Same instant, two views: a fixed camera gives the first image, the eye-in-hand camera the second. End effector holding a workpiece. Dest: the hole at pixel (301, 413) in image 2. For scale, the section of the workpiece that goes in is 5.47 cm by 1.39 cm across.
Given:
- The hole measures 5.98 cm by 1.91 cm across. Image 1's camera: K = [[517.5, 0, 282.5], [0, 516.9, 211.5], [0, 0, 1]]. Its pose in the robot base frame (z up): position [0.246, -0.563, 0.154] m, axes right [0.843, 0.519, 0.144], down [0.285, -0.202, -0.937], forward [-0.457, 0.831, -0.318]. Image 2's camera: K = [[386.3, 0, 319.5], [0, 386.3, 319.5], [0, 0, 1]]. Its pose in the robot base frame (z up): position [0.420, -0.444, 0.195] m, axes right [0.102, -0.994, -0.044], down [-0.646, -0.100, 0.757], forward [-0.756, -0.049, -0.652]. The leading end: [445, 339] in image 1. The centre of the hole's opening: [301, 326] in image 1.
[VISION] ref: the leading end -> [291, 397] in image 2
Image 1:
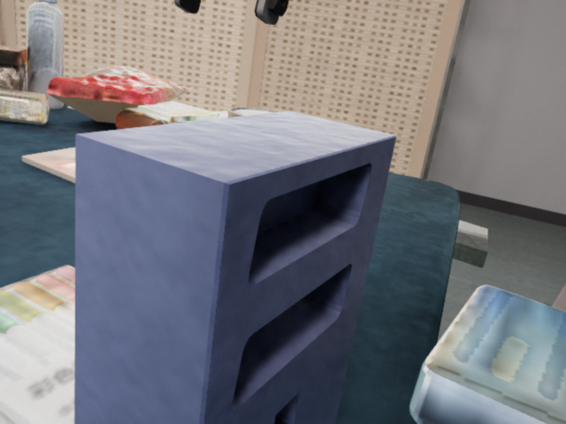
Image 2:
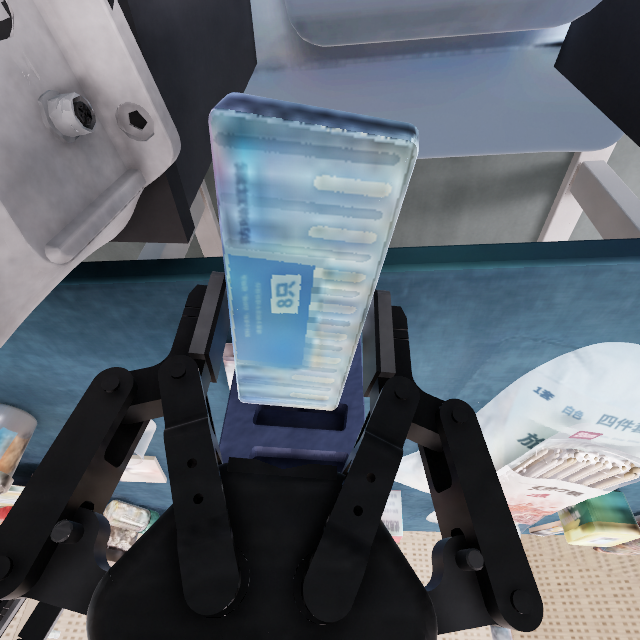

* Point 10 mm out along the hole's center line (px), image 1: [334, 340]
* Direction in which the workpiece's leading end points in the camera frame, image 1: [-0.84, -0.29, 0.47]
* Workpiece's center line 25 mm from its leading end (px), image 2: [293, 372]
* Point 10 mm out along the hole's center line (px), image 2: [302, 406]
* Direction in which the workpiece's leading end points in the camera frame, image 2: [-0.11, 0.65, 0.75]
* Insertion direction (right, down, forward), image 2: [-0.10, 0.65, 0.76]
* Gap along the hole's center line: 35.4 mm
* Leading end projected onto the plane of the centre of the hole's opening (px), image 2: [288, 425]
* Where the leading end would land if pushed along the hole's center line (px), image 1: [319, 288]

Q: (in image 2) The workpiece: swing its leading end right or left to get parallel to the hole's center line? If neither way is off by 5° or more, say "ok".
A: ok

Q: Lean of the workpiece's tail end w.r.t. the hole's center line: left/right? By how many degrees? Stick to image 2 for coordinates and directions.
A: 1° right

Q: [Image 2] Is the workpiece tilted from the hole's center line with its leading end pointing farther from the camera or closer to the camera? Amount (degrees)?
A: 0°

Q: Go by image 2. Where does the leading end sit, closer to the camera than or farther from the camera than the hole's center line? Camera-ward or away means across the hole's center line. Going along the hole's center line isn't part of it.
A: Closer

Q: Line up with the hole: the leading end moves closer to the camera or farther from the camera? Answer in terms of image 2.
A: Farther

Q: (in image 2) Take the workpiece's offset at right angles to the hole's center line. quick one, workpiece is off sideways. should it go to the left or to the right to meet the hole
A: to the right
